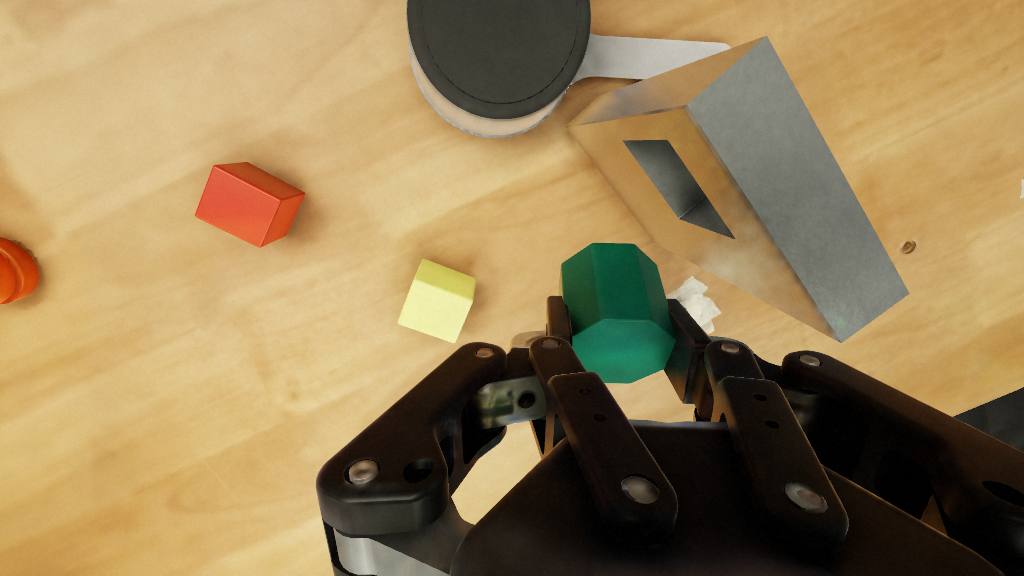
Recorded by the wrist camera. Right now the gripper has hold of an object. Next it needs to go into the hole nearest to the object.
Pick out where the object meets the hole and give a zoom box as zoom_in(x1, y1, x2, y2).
zoom_in(470, 10, 1000, 540)
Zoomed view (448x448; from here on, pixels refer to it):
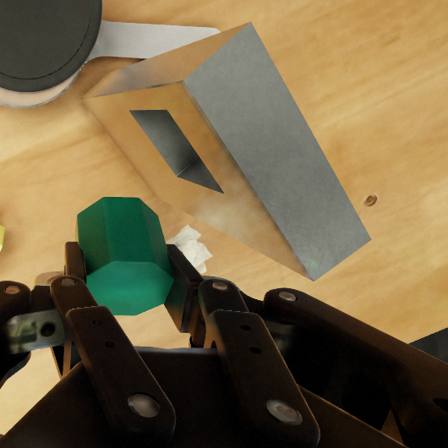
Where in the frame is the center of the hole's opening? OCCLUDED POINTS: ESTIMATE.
[172, 148]
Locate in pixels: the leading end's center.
[156, 236]
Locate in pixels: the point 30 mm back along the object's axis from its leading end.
[100, 267]
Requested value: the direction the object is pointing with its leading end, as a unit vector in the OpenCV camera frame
[0.69, -0.48, -0.54]
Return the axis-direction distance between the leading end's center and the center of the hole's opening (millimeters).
29 mm
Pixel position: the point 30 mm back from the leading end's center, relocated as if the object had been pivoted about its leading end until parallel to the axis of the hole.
[100, 281]
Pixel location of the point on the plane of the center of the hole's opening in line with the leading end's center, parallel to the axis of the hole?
[214, 189]
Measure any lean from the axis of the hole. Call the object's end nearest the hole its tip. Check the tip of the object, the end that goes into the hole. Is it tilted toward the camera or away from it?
Toward the camera
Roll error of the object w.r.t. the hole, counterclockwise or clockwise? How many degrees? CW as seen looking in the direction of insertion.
clockwise, 16 degrees
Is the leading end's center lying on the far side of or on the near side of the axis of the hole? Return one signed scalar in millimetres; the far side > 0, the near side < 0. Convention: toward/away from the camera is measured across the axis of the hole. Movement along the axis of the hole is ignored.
-4
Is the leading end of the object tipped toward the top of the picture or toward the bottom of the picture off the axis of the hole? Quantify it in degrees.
down, 8 degrees
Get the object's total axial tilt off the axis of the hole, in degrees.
25 degrees
